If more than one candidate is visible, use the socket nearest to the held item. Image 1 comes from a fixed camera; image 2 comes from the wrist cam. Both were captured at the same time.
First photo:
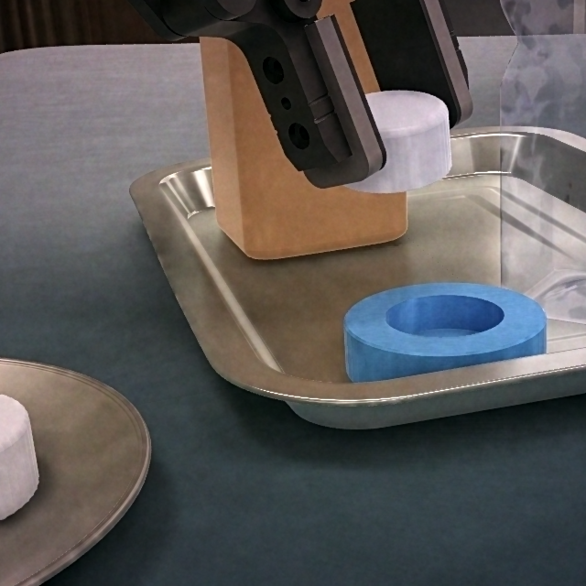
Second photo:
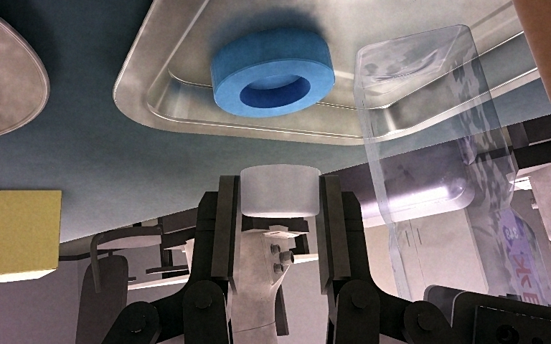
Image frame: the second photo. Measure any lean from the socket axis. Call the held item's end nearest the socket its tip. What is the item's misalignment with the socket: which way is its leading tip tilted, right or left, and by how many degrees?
Right, 9 degrees
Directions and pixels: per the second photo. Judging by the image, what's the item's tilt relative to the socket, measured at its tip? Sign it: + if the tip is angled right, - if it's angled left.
9°
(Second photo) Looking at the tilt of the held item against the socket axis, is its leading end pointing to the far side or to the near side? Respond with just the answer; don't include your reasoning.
near side
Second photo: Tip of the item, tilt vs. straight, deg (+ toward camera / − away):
4°
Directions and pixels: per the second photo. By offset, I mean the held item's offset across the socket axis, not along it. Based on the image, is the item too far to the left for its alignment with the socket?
Yes
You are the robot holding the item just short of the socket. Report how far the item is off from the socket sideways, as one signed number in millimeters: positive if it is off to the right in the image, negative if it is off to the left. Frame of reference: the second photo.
-3.1 mm
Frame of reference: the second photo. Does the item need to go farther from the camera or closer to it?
Farther from the camera, by 12.1 mm.
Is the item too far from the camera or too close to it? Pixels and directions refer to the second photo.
Too close to the camera, by 12.1 mm.
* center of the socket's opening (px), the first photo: (444, 315)
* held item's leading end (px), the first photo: (392, 169)
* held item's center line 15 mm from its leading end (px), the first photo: (388, 112)
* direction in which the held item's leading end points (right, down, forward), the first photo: [0.11, 0.87, 0.48]
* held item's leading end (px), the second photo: (280, 172)
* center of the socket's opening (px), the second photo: (275, 92)
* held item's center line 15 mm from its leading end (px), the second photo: (280, 212)
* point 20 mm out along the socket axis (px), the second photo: (282, 136)
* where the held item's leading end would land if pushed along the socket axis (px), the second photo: (265, 80)
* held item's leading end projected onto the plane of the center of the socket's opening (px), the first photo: (397, 310)
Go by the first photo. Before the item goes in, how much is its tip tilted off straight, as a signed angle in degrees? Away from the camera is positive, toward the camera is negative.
+10°
